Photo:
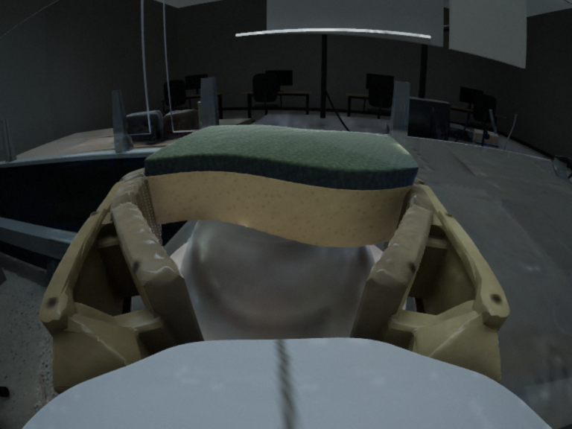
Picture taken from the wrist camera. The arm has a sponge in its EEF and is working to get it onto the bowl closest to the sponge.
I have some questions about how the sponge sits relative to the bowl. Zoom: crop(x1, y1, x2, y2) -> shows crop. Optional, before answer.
crop(130, 40, 470, 380)
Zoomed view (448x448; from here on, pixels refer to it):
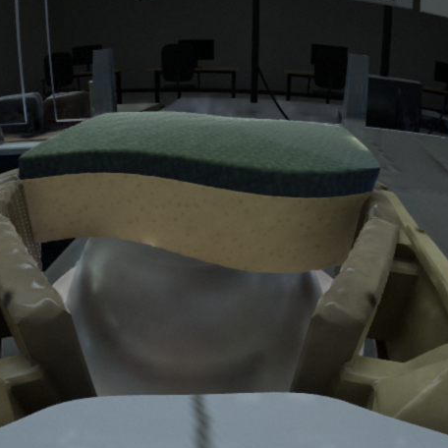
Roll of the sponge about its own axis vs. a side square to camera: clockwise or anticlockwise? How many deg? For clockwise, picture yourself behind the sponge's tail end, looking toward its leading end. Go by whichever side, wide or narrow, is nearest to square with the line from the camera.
clockwise, 15 deg
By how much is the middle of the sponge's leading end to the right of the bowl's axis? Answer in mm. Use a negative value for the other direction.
0
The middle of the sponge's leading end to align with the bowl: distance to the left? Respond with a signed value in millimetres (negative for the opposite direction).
0
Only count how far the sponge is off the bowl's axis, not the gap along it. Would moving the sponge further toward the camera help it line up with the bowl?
No
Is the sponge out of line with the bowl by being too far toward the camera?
Yes
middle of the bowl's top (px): (193, 223)
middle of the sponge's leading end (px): (193, 211)
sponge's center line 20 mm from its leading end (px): (193, 159)
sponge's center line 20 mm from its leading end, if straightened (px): (193, 159)
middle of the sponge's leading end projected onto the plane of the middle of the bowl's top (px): (194, 229)
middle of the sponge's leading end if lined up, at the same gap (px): (193, 205)
